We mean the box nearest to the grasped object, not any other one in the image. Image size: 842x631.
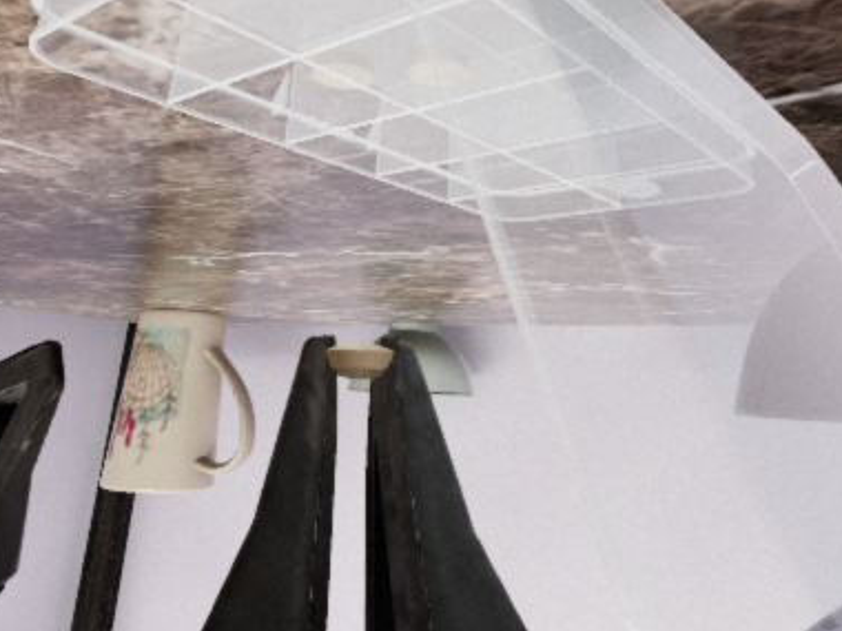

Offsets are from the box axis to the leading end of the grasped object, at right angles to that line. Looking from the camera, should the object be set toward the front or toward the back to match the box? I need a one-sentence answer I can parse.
It should be set toward the front.

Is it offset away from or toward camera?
Away

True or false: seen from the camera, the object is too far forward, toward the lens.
False

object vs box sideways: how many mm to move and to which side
4 mm, right
